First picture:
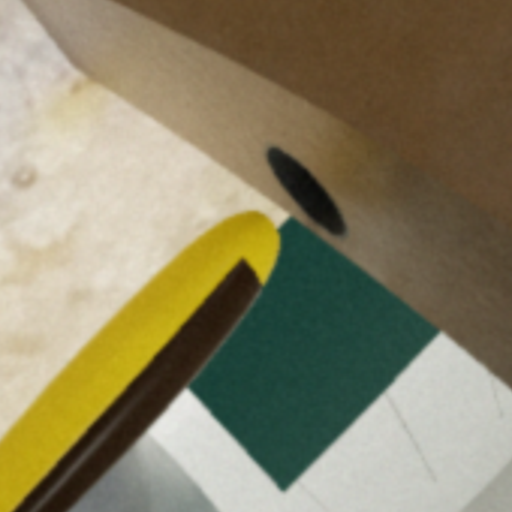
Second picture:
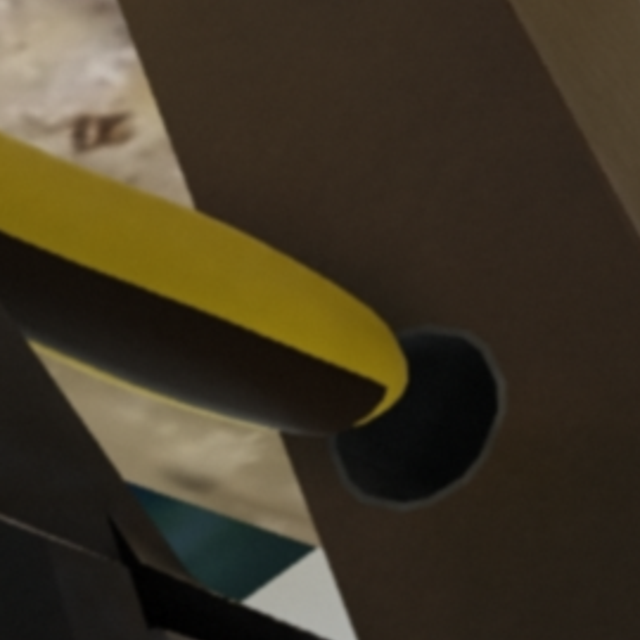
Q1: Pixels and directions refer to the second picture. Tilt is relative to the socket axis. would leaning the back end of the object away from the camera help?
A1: yes
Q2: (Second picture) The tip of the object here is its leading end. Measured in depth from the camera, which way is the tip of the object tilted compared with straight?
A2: Away from the camera
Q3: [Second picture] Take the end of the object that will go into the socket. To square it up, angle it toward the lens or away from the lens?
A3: Toward the lens
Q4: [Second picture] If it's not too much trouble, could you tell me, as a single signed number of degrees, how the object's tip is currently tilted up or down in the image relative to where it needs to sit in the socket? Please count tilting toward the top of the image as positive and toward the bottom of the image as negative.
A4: +2°
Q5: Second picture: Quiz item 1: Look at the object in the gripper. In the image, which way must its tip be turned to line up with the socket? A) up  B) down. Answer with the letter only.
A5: B
